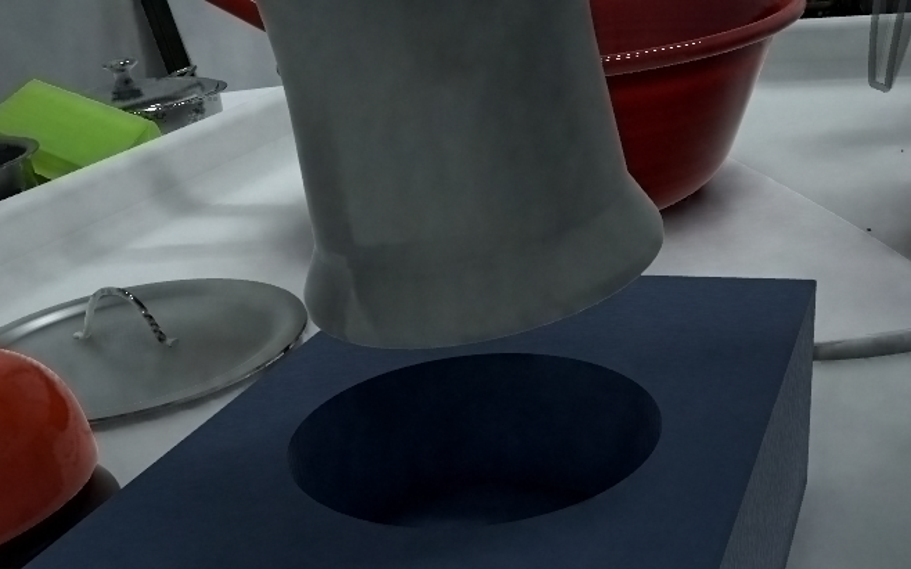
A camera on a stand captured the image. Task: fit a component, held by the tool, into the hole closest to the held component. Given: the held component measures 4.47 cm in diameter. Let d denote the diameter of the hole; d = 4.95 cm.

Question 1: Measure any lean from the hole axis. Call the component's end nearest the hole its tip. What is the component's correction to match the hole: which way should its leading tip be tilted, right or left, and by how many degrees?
Left, 6 degrees
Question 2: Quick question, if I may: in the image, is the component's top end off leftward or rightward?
It is off 6° leftward.
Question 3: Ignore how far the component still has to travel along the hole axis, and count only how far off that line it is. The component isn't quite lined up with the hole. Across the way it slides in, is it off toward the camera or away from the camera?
away
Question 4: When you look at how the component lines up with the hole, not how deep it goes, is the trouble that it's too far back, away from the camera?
Yes
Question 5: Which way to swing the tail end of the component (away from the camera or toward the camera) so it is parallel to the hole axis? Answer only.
away
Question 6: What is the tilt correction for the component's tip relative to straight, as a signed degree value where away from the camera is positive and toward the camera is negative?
-2°
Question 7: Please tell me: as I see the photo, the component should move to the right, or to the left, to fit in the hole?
To the left
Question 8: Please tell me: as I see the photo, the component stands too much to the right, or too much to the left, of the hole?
Too much to the right
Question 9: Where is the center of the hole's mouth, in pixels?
(471, 427)
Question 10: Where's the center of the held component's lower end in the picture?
(482, 268)
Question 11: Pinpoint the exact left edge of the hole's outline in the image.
(287, 447)
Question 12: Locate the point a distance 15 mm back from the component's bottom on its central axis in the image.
(457, 150)
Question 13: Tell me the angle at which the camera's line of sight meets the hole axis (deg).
63
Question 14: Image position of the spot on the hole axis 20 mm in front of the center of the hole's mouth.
(455, 285)
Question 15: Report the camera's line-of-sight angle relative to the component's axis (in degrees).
69
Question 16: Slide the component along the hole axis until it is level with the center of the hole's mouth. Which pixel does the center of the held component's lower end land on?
(497, 422)
